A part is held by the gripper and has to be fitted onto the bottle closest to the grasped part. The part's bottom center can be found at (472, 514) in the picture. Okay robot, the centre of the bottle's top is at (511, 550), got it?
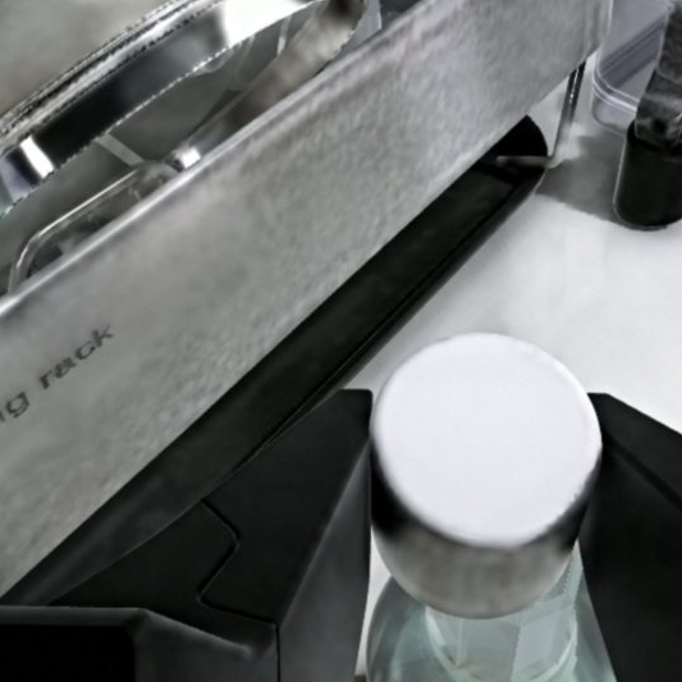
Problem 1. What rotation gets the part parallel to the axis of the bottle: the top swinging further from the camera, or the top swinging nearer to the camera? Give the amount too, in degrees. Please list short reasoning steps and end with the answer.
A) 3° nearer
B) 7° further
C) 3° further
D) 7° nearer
Bottom at (472, 514)
20 mm back along its center line: (484, 433)
If it were straight, that would be at (481, 409)
The difference has a component of 21.6 px nearer to the camera
At about 8.57 px/mm, that's 21.6 / 8.57 = 2.5 mm
Its top leans asin(2.5 / 20) = 7° that way, so its bottom points further from the camera
Answer: B

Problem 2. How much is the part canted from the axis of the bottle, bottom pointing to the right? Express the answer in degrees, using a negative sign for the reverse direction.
-2

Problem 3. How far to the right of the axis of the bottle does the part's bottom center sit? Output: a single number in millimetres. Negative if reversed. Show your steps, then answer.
Bottom at (472, 514), bottle at (511, 550)
Gap along the axis ≈ 8.2 mm
Pushed straight on, it lands at (469, 549)
Its miss has a component of 42.3 px to the left
Scale that way ≈ 8.52 px/mm
Offset = 42.3 / 8.52 = 5.0 mm
Answer: -5.0
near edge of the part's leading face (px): (457, 618)
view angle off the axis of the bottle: 28°
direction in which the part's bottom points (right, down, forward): [0.02, 0.65, 0.76]
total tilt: 7°
